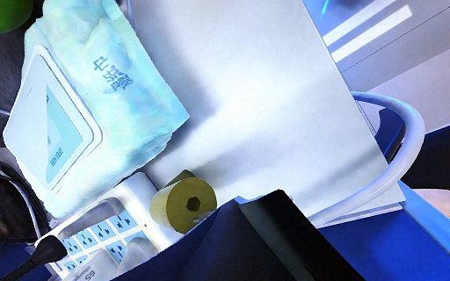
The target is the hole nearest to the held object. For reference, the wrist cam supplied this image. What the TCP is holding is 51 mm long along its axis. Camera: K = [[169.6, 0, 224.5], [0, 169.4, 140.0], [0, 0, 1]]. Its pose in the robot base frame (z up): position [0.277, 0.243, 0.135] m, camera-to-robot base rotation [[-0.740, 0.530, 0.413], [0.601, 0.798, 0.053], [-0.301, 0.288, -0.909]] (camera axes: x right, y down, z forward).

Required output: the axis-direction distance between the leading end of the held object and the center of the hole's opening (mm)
3
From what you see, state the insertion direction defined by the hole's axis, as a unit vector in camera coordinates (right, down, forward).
[-0.50, 0.33, 0.80]
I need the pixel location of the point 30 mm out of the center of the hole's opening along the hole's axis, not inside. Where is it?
(220, 202)
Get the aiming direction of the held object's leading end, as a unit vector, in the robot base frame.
[0.98, -0.15, -0.11]
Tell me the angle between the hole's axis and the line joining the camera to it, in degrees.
20
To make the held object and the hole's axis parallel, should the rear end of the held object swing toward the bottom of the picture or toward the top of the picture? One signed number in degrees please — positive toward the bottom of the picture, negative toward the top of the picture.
10
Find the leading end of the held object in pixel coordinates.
(194, 220)
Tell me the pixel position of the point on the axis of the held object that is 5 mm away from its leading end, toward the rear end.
(201, 219)
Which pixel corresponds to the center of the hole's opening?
(193, 204)
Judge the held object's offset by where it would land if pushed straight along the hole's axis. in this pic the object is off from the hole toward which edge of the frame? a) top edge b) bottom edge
b
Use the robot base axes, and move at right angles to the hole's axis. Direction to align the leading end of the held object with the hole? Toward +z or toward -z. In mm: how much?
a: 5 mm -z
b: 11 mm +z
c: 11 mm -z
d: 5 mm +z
a
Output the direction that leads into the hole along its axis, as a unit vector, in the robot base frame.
[0.88, 0.00, -0.48]
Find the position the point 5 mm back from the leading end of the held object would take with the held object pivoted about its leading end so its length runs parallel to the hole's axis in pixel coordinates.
(198, 220)
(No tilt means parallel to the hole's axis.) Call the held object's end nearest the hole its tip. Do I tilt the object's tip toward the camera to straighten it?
No.
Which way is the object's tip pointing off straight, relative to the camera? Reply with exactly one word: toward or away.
toward
